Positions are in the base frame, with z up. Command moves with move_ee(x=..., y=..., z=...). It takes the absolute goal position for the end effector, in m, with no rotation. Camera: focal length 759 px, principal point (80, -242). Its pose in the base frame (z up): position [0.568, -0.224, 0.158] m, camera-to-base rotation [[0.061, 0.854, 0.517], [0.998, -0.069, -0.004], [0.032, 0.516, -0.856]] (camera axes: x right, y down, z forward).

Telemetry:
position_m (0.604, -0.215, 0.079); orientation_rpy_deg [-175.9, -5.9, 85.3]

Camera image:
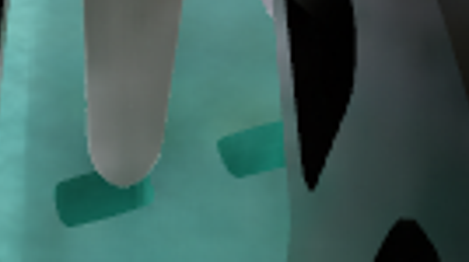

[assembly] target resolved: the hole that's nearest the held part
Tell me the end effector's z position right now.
0.079 m

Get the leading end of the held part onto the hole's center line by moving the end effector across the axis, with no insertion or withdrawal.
move_ee(x=0.604, y=-0.218, z=0.074)

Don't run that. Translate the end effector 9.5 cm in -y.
move_ee(x=0.604, y=-0.310, z=0.079)
